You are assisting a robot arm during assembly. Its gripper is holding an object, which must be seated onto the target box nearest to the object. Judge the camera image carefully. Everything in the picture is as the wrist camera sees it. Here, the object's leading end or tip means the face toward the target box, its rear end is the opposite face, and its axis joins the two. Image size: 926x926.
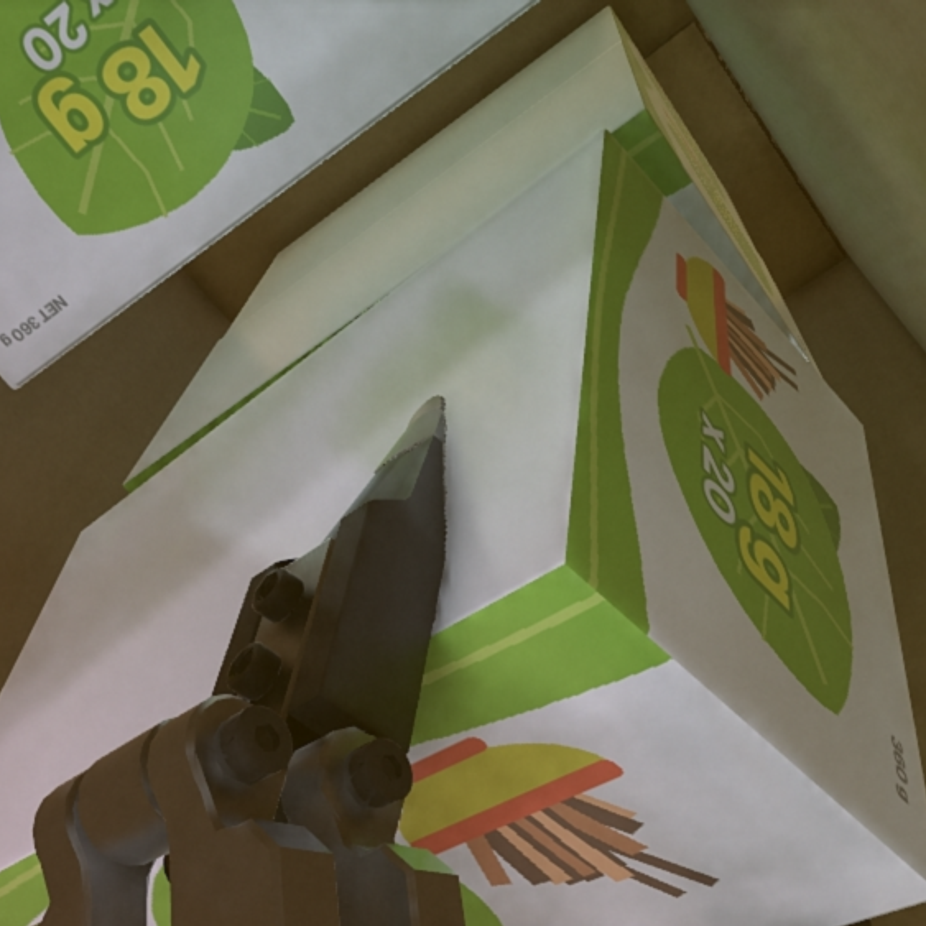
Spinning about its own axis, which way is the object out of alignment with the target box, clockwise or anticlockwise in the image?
It's out anticlockwise.
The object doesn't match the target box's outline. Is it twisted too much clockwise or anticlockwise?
anticlockwise
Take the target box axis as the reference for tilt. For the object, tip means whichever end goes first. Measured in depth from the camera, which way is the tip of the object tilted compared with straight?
Toward the camera
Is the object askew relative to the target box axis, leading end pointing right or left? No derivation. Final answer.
right
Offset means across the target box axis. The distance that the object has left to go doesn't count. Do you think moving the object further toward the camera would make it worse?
Yes
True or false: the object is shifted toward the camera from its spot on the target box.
True
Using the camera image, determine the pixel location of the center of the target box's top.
(464, 443)
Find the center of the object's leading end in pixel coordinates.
(439, 480)
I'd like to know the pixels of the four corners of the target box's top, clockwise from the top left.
(118, 486), (646, 106), (833, 396), (325, 700)
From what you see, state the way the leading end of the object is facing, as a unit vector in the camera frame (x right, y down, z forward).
[0.11, -0.69, 0.72]
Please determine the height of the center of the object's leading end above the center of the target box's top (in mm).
32 mm
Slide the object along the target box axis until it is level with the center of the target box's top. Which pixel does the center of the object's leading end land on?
(450, 412)
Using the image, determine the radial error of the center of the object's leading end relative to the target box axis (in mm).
8 mm
